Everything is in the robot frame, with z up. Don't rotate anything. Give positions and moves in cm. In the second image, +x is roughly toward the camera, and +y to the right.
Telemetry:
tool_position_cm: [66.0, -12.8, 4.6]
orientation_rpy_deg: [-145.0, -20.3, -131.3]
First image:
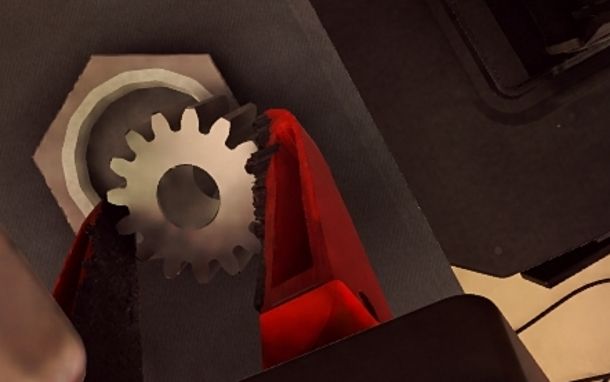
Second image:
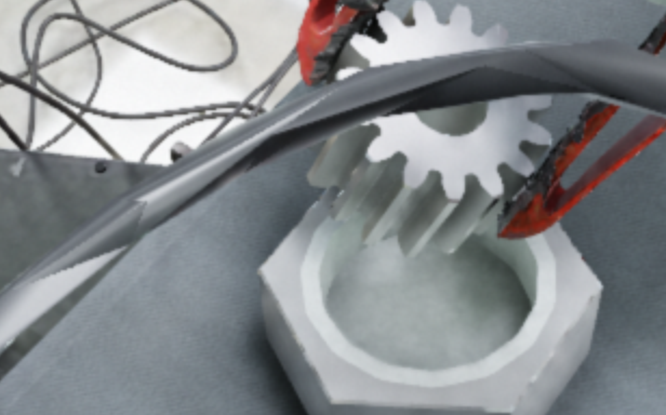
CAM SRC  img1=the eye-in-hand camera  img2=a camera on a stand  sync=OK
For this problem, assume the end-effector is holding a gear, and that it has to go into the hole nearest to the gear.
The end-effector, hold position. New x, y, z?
[66.0, -12.8, 4.6]

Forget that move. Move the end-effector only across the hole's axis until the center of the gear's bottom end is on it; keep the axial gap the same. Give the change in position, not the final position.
[2.1, 0.3, 0.0]
